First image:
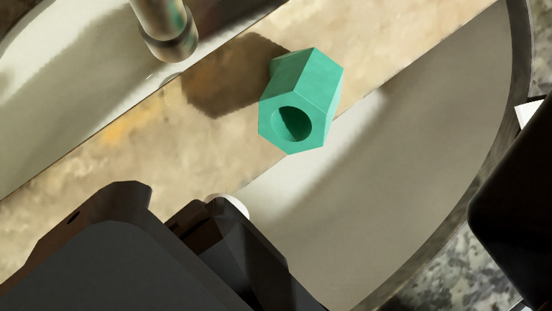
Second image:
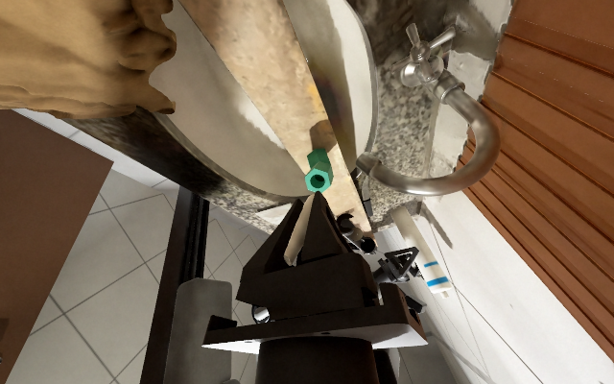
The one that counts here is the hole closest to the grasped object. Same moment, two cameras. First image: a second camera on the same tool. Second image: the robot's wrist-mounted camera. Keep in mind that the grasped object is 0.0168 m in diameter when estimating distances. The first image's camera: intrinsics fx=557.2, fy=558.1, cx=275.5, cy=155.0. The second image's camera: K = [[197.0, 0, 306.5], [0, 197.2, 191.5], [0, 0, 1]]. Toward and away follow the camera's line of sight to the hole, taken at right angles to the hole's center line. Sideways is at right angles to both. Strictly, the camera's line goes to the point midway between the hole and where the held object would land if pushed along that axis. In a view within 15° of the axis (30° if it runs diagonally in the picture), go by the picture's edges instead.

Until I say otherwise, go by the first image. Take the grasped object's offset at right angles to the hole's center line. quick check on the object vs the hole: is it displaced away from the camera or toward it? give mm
toward the camera, 7 mm
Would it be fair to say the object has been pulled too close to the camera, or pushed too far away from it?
pulled
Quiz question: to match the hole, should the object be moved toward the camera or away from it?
Away from it
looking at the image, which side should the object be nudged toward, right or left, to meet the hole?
right
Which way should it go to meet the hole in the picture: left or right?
Right
